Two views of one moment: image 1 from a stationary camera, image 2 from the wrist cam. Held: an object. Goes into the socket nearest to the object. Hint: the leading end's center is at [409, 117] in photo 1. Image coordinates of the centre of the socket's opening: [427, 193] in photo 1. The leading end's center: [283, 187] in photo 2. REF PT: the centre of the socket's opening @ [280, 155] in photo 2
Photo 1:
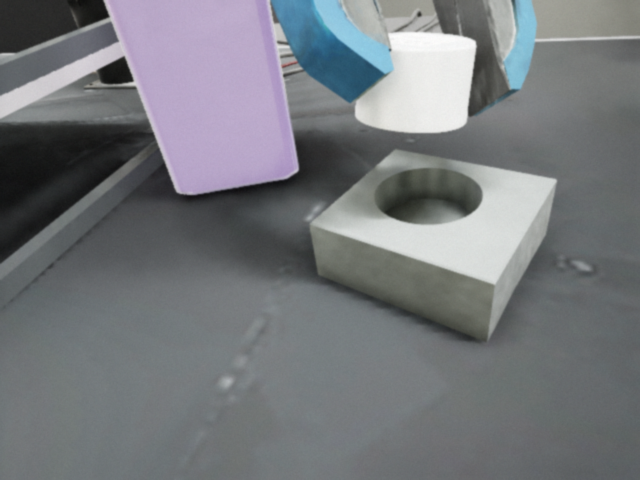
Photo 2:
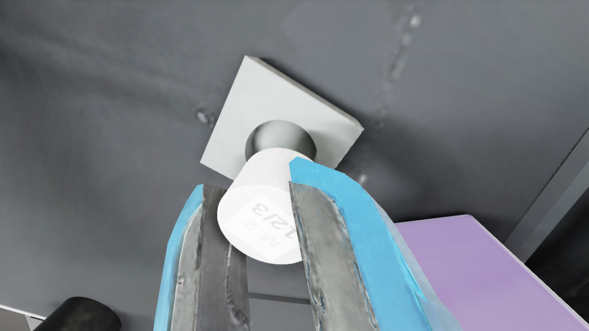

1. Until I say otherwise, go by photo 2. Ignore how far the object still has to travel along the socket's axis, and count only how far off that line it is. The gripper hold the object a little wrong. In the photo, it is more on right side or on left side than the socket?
Right side
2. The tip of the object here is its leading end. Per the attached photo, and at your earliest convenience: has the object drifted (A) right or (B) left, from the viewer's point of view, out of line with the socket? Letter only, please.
A
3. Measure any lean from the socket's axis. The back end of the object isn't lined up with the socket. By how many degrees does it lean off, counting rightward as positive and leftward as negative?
-4°
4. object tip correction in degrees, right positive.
-4
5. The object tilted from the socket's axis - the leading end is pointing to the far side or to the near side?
Near side
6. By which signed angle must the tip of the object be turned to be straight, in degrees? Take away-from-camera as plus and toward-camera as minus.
+8°
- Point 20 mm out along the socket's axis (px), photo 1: [427, 149]
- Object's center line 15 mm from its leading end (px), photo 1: [413, 75]
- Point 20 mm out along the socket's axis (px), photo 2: [274, 169]
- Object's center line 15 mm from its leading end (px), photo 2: [275, 208]
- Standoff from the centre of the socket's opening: 32 mm
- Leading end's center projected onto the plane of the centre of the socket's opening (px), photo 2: [291, 160]
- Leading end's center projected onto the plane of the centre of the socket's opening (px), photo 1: [410, 190]
